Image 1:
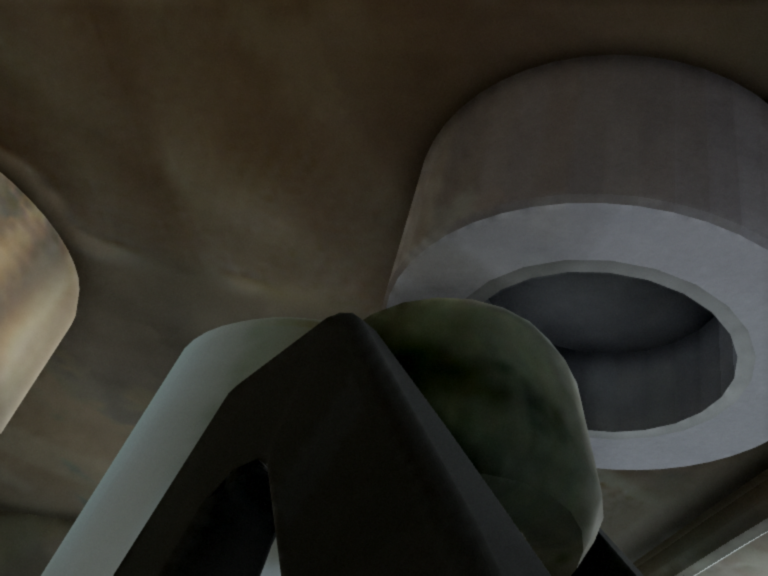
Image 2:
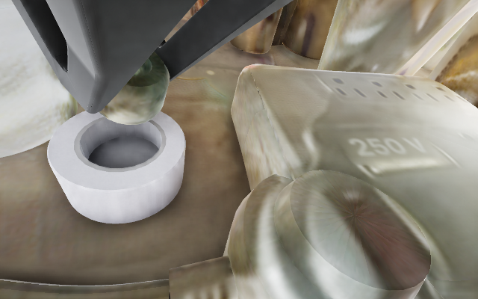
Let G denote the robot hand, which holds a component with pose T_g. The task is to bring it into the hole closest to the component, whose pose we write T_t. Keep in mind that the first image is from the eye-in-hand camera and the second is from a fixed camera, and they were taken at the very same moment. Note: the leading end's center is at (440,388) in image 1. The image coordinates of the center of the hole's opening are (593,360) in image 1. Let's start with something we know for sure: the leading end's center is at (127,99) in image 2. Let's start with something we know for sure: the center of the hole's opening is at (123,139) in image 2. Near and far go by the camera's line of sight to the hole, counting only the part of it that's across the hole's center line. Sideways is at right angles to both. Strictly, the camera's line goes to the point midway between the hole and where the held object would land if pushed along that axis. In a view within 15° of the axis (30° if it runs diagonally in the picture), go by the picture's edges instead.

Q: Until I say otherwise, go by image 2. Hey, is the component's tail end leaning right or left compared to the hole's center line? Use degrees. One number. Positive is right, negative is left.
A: 8
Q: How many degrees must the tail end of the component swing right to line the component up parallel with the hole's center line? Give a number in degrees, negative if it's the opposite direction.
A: -8
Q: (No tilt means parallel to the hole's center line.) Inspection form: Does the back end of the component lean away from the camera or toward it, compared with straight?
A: The back end leans 14° toward the camera.
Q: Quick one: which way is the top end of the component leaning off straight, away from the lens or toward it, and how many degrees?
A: Toward the lens, 14°
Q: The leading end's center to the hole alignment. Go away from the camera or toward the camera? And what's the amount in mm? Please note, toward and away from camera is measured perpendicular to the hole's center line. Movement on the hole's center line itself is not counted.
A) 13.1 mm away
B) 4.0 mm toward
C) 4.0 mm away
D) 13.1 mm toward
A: D
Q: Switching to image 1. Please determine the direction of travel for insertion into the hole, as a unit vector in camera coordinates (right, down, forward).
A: [0.22, -0.75, 0.62]
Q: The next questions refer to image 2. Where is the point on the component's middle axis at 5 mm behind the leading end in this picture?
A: (128,90)
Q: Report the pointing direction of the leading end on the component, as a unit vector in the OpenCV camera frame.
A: [-0.43, 0.51, 0.75]
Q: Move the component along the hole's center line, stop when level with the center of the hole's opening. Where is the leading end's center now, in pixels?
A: (129,114)
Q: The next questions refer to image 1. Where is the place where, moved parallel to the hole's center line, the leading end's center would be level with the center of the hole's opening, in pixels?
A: (453,331)
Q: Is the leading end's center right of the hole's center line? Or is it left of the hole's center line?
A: Left
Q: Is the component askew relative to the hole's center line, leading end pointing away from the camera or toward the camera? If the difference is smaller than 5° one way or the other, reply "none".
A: Away
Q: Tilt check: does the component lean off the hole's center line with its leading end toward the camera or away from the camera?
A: Away
